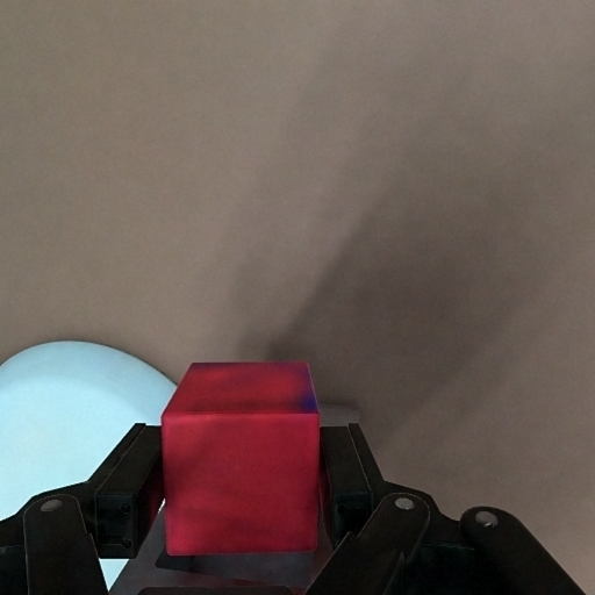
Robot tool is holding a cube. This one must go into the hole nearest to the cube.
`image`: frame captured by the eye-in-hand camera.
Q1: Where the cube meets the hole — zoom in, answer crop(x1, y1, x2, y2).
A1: crop(100, 305, 390, 595)
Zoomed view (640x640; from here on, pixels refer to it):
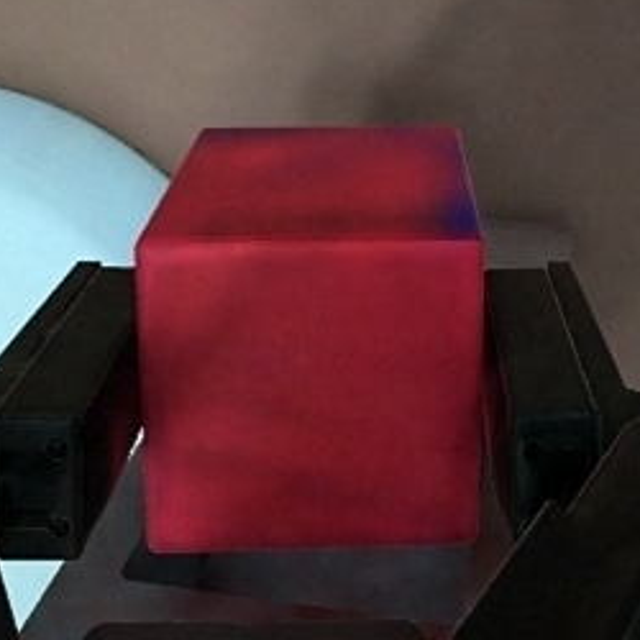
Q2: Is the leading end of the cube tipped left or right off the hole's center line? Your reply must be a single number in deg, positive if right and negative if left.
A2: -2
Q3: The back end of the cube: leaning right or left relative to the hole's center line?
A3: right
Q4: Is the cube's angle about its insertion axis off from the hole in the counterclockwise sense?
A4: Yes.
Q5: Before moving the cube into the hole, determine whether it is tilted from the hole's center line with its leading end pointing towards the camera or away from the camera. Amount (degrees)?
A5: towards, 5°
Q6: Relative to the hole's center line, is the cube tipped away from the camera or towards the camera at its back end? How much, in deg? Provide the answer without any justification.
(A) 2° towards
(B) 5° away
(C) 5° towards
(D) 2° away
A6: B
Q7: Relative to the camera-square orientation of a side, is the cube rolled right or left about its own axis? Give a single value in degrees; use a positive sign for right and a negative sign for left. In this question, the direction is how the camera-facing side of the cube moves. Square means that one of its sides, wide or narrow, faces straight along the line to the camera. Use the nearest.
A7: -4
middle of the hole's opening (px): (330, 468)
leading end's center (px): (324, 445)
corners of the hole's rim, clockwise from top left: (240, 358), (496, 383), (459, 626), (116, 578)
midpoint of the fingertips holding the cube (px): (329, 302)
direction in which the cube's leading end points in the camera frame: [-0.01, 0.98, 0.17]
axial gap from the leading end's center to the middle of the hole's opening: 4.9 mm
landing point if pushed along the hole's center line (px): (325, 469)
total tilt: 5°
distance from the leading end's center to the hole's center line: 1.0 mm
